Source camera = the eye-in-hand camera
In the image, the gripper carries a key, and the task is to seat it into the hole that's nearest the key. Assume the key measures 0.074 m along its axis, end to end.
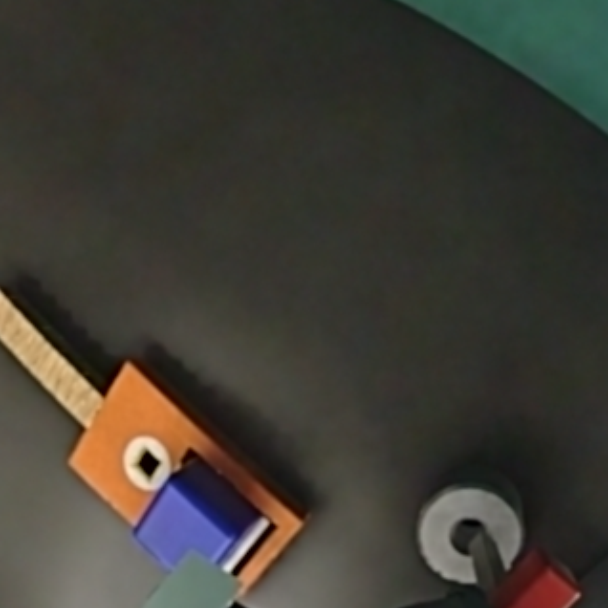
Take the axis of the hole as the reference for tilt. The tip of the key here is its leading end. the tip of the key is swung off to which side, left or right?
left
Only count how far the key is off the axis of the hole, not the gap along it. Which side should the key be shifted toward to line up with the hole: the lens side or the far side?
the far side
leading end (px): (482, 543)
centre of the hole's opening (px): (470, 536)
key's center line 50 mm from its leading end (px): (497, 600)
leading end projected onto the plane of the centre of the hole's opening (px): (482, 528)
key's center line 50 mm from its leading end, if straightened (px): (480, 606)
